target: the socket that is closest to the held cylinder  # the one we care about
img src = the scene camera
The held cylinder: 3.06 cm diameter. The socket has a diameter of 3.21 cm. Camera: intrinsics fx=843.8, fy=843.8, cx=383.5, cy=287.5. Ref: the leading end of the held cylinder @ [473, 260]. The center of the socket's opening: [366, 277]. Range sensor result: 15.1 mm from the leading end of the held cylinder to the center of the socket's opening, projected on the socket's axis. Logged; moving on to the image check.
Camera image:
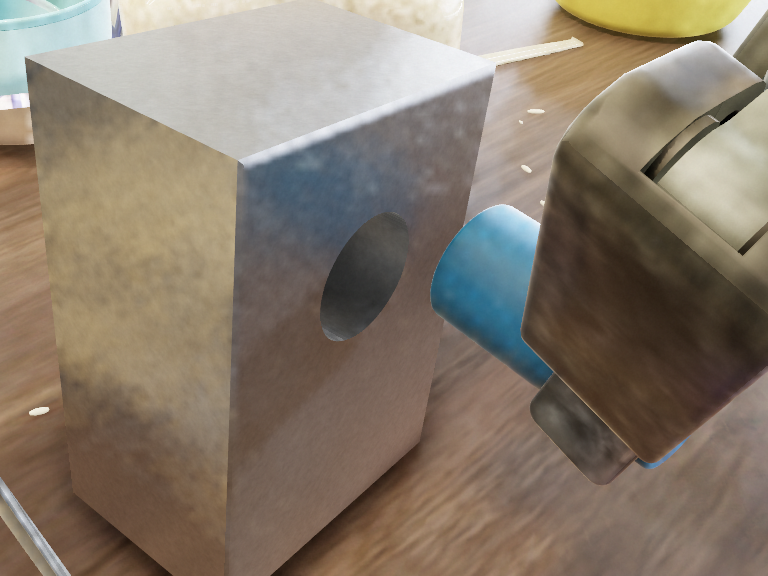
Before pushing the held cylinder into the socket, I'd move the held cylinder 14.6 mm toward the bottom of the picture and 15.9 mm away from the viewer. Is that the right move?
Not yet. That move goes the wrong way. Tilt the held cylinder's back end 8° toward the top of the picture and 5° away from the viewer, pivoting on its leading end. Move the held cylinder 14.6 mm toward the bottom of the picture and 15.9 mm toward the viewer. Then slide it straight in.
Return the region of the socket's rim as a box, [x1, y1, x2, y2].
[320, 212, 408, 341]
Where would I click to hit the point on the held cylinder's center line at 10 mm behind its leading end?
[506, 282]
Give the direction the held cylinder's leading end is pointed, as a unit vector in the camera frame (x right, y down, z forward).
[-0.68, -0.52, 0.52]
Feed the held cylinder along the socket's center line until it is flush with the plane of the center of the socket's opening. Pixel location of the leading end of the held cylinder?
[421, 235]
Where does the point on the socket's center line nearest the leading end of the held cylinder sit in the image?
[420, 306]
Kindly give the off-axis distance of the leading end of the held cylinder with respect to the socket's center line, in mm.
21.6 mm
